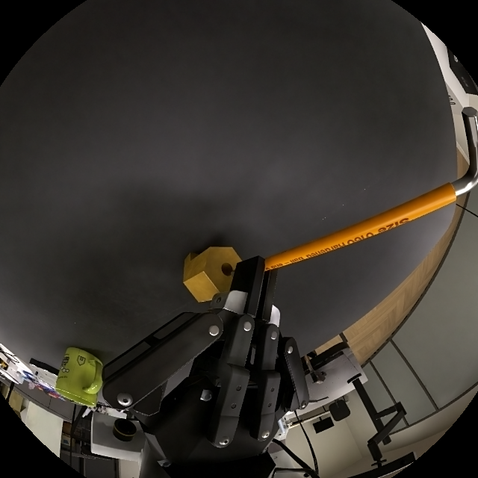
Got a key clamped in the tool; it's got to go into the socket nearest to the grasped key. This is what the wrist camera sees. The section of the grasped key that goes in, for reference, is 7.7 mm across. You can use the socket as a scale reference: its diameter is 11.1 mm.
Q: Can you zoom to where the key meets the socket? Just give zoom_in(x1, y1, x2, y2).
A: zoom_in(180, 230, 280, 330)
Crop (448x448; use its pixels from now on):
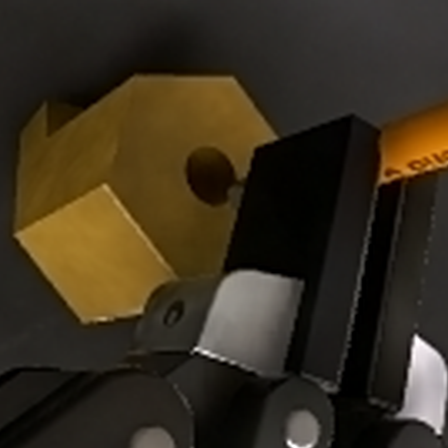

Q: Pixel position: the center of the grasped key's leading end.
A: x=239, y=199

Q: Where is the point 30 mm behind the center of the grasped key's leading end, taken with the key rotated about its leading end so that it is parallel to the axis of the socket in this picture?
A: x=368, y=140

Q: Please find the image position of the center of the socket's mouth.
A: x=211, y=175

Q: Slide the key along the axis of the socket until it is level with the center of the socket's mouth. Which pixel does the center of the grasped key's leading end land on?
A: x=213, y=210

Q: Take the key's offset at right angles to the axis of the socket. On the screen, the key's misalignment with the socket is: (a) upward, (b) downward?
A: (b) downward

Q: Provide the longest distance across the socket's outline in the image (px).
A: 63 px

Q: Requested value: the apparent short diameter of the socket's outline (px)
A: 48 px

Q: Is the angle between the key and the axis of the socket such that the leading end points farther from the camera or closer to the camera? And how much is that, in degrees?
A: farther, 3.5 deg

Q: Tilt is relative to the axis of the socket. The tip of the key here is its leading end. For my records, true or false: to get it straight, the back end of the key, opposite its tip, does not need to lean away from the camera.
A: False

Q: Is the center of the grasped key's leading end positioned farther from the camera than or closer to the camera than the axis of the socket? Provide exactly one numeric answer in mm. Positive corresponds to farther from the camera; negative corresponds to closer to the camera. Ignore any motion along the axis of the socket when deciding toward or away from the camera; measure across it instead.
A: -3.0

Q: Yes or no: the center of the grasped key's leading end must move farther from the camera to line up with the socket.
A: yes

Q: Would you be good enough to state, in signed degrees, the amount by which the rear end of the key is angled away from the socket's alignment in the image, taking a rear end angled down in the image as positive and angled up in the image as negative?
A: +4.4°

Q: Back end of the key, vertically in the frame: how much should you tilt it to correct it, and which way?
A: 4.4°, up

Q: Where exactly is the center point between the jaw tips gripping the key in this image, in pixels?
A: x=348, y=148

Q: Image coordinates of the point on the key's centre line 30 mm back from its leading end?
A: x=367, y=159

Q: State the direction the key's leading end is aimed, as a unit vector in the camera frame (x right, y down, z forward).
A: [-0.62, 0.32, 0.72]
